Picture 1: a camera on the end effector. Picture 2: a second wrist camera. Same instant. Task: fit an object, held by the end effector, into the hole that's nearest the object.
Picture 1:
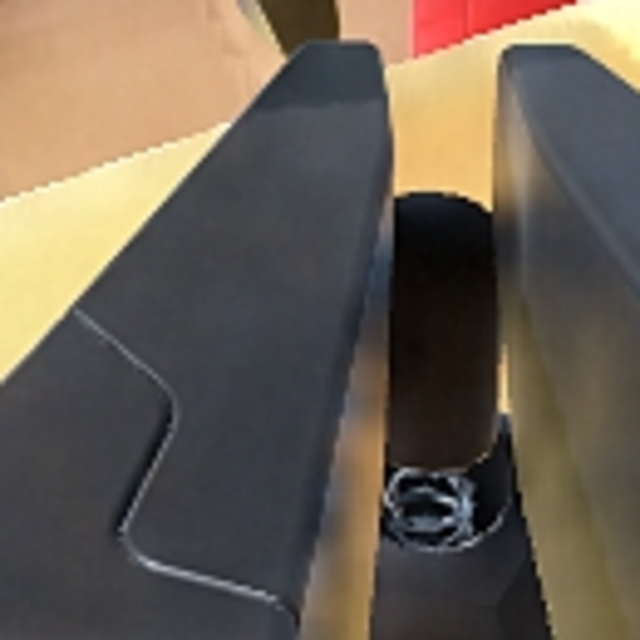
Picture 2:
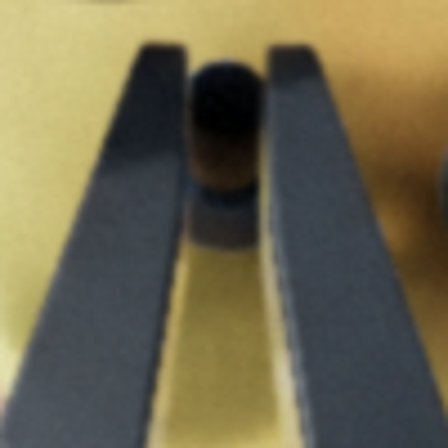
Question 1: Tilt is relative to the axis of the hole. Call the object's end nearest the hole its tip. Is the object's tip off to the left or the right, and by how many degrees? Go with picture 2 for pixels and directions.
The left, 4°
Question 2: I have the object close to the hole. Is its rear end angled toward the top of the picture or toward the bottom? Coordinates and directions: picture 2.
Top
